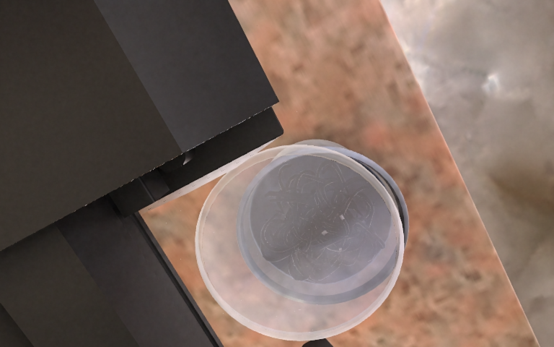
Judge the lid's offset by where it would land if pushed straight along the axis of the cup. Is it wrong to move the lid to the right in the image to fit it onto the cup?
No
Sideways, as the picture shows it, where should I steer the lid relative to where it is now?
Further right
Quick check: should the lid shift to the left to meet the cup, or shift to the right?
It should shift to the right.
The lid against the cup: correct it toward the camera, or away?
away
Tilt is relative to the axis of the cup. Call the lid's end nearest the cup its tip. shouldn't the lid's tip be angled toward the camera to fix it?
yes
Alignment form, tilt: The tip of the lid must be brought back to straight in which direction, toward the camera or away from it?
The tip must be brought back 3° toward the camera.
